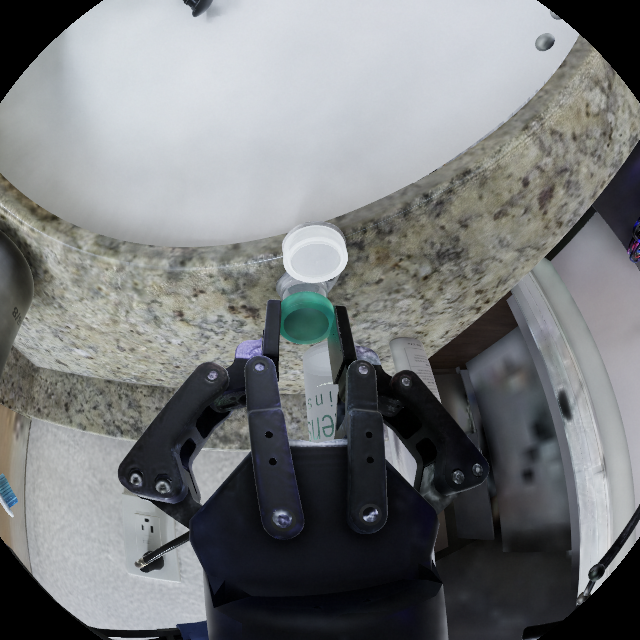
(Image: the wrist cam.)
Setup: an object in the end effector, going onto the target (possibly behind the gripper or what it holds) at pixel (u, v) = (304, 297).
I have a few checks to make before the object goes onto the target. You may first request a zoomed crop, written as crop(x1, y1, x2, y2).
crop(260, 240, 360, 340)
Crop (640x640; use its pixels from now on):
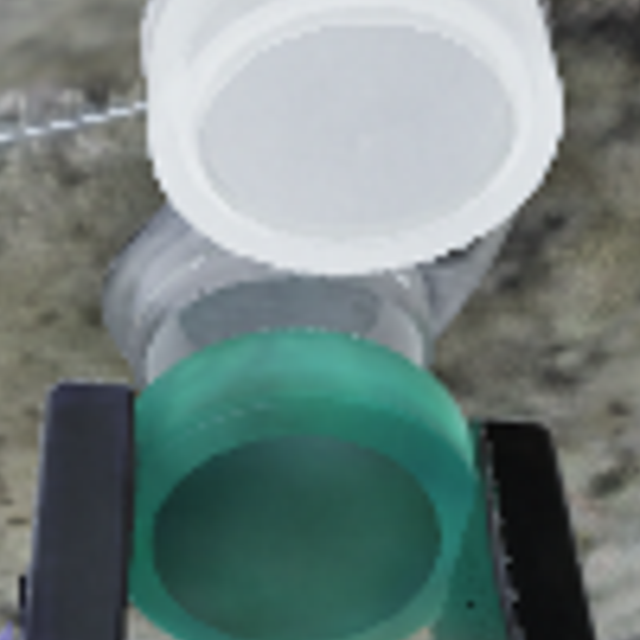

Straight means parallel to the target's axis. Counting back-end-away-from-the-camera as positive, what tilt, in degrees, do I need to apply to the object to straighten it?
15 degrees
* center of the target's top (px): (284, 368)
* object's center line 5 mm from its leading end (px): (294, 512)
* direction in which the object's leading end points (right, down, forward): [-0.08, -0.68, 0.73]
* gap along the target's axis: 11 mm
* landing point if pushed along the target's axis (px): (284, 367)
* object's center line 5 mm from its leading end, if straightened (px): (296, 522)
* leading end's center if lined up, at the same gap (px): (292, 473)
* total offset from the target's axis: 0 mm
